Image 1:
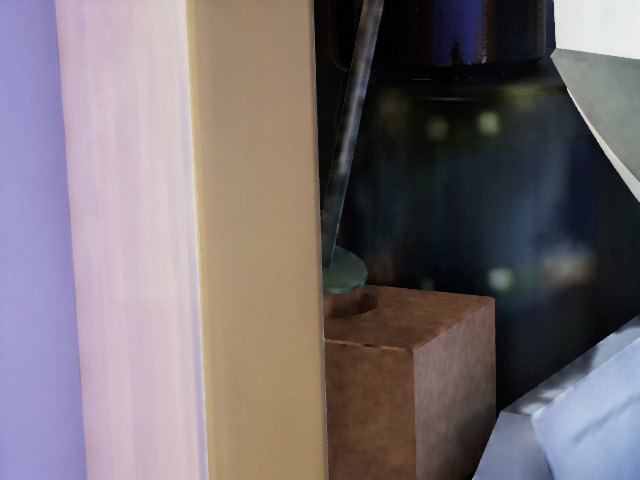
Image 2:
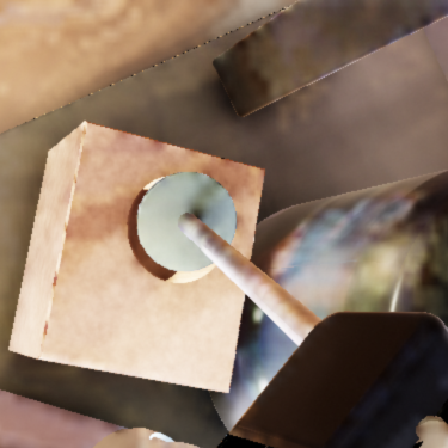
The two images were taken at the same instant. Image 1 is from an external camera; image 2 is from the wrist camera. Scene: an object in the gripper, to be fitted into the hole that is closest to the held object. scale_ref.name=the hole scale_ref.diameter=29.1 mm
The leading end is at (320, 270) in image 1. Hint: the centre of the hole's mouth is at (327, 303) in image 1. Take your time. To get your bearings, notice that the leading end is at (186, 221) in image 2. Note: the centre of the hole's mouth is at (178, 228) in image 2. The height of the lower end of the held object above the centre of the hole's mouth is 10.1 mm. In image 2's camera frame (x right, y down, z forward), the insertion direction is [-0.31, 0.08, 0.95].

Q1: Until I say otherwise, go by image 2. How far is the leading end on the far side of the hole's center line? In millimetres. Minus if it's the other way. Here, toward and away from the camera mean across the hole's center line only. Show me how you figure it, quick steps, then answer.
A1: Image 2: leading end at (186, 221), hole at (178, 228)
Image 1: leading end at (320, 270), hole at (327, 303)
Let g be the gap along the axis, d the offset away from image 2's camera, and s the offset downward in image 2
s ≈ -1.4 mm
In image 2 it looks 2.3 mm out along the axis: 0.37 g + 0.93 d + 0.01 s = 2.3
In image 1 it looks 9.3 mm out along the axis: 0.96 g + 0.27 d - 0.01 s = 9.3
Solving: g = 10.1 mm, d = -1.5 mm
So: -1.5
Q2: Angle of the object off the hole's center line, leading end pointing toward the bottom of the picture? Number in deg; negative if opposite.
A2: -13
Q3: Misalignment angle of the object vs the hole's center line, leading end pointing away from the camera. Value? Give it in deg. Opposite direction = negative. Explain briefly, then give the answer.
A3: Leading end at (186, 221)
50 mm back along its center line: (233, 264)
If it were straight, that would be at (279, 197)
The difference has a component of 54.5 px nearer to the camera
At about 4.52 px/mm, that's 54.5 / 4.52 = 12.1 mm
Its rear end leans asin(12.1 / 50) = 14° that way, so its leading end points further from the camera
So: 14
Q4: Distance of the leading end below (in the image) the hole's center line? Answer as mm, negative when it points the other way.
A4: -1.4
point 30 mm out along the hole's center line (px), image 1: (323, 198)
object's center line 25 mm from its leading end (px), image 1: (336, 190)
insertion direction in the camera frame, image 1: [0.04, 0.97, 0.24]
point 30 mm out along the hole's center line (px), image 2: (225, 217)
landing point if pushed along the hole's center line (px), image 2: (171, 225)
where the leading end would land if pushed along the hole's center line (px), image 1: (321, 305)
